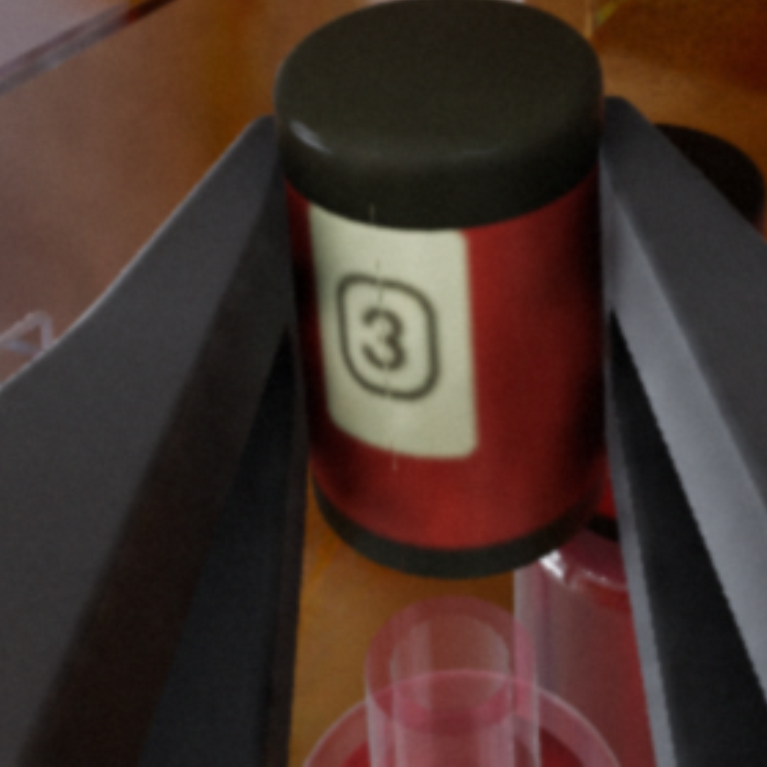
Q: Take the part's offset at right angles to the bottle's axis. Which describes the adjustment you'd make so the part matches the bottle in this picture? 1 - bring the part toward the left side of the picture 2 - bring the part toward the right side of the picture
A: 1
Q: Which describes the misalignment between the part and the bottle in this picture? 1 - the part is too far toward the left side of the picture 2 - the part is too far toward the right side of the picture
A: 2
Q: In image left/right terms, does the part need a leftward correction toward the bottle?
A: Yes
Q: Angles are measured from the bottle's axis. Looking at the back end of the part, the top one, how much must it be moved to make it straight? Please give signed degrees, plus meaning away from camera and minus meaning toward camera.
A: +3°
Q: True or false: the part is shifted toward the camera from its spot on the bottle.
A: True
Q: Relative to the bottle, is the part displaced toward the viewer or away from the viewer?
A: Toward the viewer
